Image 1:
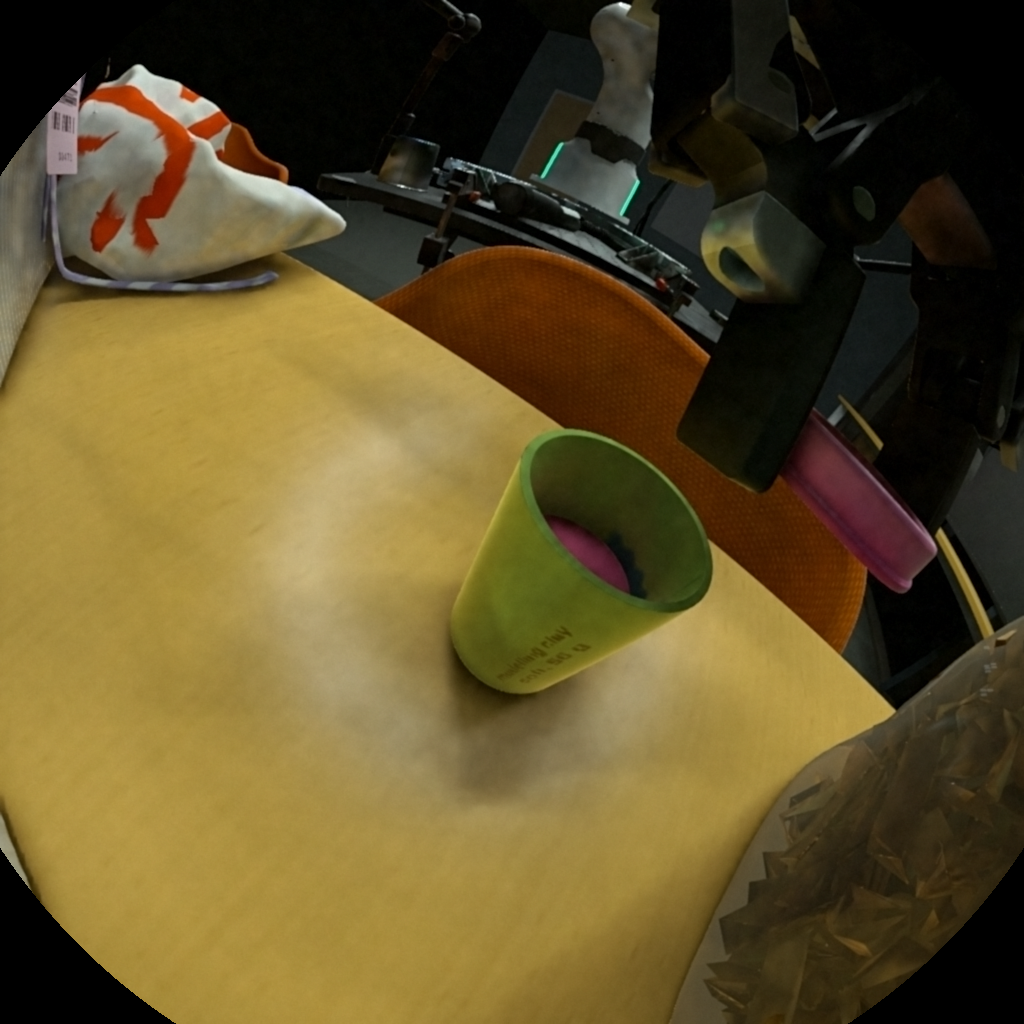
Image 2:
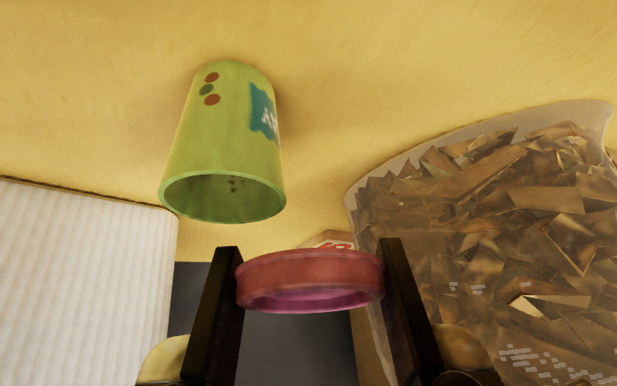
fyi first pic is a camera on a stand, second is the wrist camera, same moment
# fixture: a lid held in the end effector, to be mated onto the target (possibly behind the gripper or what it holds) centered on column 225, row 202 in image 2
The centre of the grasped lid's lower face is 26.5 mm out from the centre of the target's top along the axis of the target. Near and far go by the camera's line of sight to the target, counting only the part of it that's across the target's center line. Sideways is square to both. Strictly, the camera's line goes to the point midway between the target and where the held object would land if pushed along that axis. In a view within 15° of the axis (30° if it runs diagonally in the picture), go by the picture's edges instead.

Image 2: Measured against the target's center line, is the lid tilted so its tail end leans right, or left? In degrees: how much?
1° left
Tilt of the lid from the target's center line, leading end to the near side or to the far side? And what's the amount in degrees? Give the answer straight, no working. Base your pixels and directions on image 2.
5° to the far side
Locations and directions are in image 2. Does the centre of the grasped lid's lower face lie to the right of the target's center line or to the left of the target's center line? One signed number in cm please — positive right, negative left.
+3.0
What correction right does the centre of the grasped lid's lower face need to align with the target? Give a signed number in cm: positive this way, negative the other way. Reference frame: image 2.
-3.0
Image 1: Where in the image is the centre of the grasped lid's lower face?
[826, 490]
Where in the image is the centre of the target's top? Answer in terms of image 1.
[627, 508]
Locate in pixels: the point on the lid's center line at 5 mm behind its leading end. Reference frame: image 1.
[842, 471]
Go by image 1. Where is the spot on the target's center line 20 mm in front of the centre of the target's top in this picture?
[691, 432]
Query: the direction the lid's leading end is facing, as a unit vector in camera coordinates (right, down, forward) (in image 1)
[-0.40, 0.69, 0.61]
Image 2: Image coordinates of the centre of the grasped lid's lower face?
[309, 272]
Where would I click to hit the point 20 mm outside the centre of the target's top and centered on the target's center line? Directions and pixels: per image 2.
[221, 257]
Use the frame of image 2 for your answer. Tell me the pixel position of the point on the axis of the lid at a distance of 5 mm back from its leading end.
[310, 288]
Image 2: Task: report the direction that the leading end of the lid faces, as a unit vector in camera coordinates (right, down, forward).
[-0.05, -0.85, 0.52]
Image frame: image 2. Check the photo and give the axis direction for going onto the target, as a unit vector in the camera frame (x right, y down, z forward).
[-0.06, -0.89, 0.45]
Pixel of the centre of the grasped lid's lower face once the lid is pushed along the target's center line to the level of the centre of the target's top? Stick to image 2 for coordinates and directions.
[305, 201]
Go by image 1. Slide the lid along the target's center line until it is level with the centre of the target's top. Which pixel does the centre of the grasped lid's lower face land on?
[736, 571]
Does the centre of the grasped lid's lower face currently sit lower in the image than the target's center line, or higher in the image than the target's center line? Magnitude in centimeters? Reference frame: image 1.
2.5 cm lower
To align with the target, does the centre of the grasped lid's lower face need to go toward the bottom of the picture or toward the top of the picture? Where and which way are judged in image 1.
Up
